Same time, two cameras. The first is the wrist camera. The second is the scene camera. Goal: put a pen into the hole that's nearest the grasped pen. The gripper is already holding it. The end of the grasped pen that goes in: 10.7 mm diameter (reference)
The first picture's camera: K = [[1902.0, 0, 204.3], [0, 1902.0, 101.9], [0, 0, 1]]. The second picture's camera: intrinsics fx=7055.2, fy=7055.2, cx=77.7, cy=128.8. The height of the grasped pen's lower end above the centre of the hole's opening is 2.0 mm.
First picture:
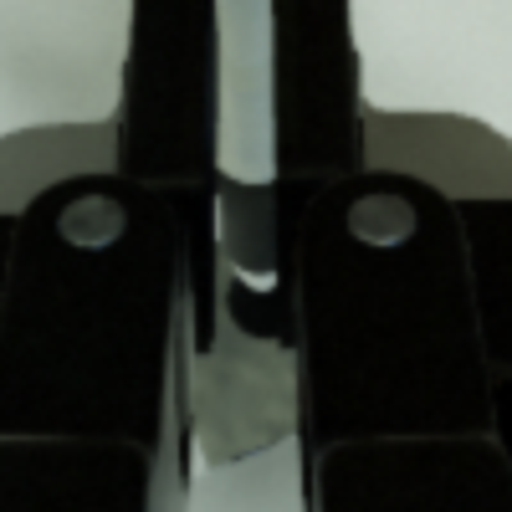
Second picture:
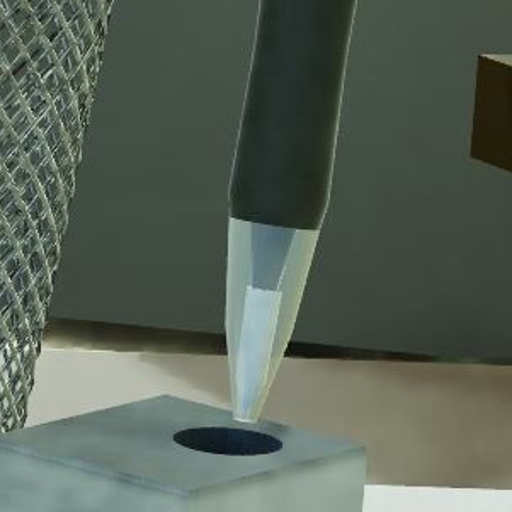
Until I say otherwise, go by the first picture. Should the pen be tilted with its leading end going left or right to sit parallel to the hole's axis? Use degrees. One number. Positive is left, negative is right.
6
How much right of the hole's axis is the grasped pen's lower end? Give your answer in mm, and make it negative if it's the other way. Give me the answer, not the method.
-1
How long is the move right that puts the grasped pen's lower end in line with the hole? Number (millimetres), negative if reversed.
1
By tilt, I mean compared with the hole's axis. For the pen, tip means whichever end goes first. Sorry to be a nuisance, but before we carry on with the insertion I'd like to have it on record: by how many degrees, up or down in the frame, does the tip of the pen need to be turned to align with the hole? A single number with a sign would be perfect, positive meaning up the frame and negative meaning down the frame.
+8°
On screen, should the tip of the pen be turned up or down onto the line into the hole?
up
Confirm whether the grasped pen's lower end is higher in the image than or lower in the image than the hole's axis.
higher
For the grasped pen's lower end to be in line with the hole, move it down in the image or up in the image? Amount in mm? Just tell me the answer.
down, 2 mm
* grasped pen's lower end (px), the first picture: (262, 282)
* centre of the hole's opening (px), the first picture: (266, 299)
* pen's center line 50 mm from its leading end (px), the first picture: (256, 174)
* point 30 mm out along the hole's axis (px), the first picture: (285, 274)
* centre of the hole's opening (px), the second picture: (227, 441)
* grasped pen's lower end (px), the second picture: (244, 420)
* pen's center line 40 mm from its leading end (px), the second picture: (300, 51)
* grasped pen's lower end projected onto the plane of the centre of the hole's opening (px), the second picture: (243, 438)
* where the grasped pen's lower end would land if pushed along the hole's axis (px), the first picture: (261, 284)
